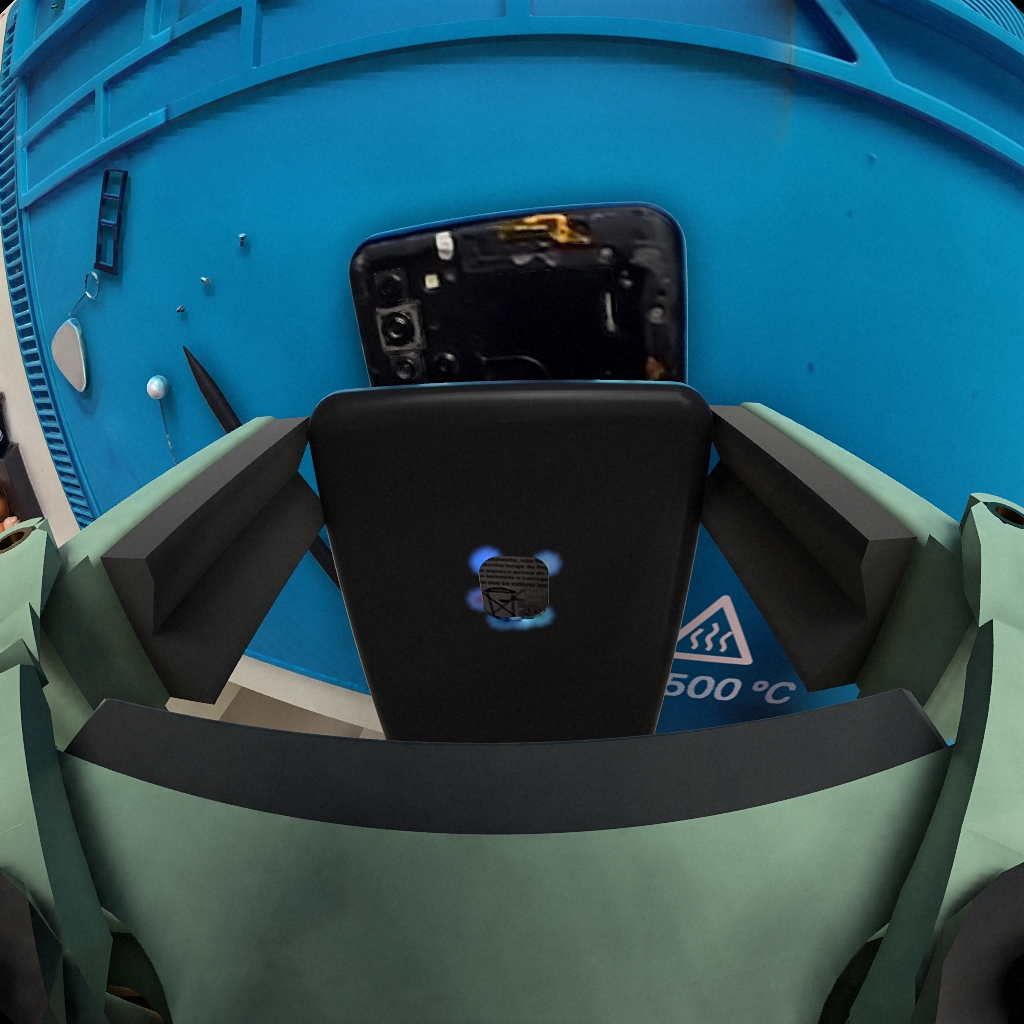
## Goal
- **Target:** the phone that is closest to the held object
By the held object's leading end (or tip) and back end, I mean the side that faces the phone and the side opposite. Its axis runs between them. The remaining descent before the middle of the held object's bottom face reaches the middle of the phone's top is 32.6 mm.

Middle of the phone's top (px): (532, 544)
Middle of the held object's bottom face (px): (519, 711)
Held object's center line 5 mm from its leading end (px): (519, 726)
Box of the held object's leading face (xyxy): [304, 380, 714, 842]
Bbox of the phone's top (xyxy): [345, 208, 672, 725]
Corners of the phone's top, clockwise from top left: (345, 247), (672, 208), (647, 725), (459, 708)
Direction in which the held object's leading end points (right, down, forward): [0.01, -0.44, 0.90]
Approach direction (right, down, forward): [0.22, -0.53, 0.82]
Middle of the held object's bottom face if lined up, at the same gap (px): (504, 634)
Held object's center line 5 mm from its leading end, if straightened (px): (515, 727)
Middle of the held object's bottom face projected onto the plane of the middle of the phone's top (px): (542, 621)
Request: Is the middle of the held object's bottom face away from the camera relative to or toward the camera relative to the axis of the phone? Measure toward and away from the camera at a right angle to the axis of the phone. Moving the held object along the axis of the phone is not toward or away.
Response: Away
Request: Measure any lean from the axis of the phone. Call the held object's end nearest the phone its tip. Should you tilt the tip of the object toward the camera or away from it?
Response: toward
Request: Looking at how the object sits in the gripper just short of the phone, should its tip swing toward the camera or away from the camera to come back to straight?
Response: Its tip should swing 9° toward the camera.
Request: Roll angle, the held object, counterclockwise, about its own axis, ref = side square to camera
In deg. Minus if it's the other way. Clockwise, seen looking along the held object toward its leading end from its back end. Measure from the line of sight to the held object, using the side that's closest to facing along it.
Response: 1
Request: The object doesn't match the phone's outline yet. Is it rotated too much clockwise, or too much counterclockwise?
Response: It's rotated too much clockwise.
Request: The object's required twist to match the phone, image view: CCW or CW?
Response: CCW
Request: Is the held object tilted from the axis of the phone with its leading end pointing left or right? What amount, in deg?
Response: Left, 10°
